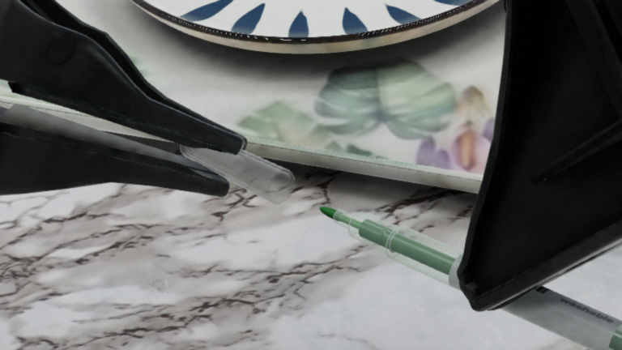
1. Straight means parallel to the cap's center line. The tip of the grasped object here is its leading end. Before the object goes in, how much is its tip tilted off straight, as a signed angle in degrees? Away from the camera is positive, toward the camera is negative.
-8°
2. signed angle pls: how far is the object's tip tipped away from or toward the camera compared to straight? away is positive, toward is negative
-8°
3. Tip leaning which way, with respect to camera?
Toward the camera.
